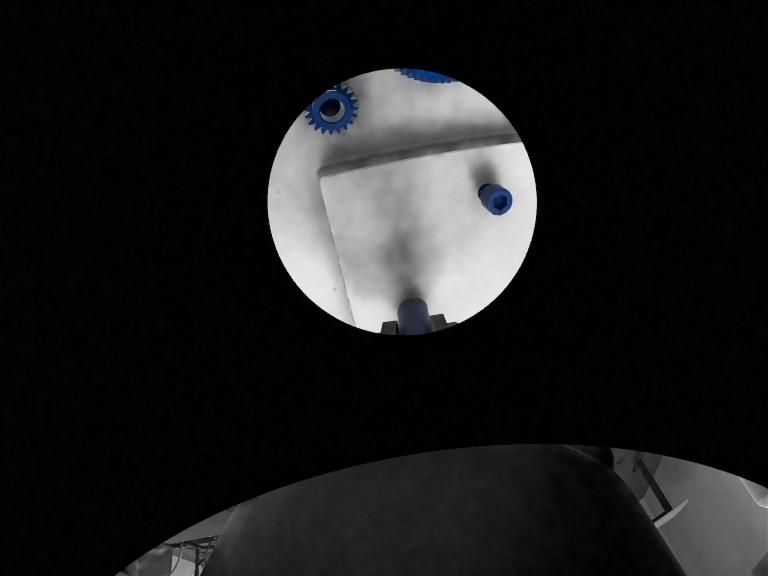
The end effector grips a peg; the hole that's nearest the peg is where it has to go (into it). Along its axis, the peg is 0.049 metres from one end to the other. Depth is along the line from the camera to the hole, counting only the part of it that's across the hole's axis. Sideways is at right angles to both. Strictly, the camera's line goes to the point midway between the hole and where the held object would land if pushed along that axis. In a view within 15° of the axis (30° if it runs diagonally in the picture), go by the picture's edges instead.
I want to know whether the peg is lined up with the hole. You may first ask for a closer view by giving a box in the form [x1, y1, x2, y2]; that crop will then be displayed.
[360, 260, 460, 360]
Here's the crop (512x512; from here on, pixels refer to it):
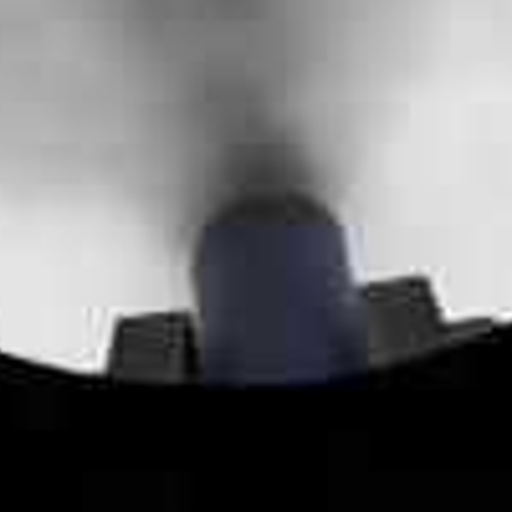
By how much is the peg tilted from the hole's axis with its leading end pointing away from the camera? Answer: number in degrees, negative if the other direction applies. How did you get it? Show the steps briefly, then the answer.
If it were straight, the peg would be seen about 40° from end-on
It's seen about 31° from end-on
Its back end leans 40 - 31 = 9° closer to the camera, so its leading end points farther from the camera
=> 9
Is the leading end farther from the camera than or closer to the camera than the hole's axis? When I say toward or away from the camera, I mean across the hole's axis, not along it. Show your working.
Leading end at (269,262), hole at (269,261)
Gap along the axis ≈ 2.7 mm
Pushed straight in, it lands at (263,247)
Its miss has a component of 15.9 px closer to the camera
Scale that way ≈ 7.46 px/mm
Offset = 15.9 / 7.46 = 2.1 mm
=> Closer
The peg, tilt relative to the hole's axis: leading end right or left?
Right
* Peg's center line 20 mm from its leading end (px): (282,371)
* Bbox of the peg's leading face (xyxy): [191, 193, 348, 328]
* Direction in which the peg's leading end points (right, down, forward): [0.01, -0.45, 0.89]
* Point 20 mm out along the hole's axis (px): (320,384)
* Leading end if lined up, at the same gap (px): (275,277)
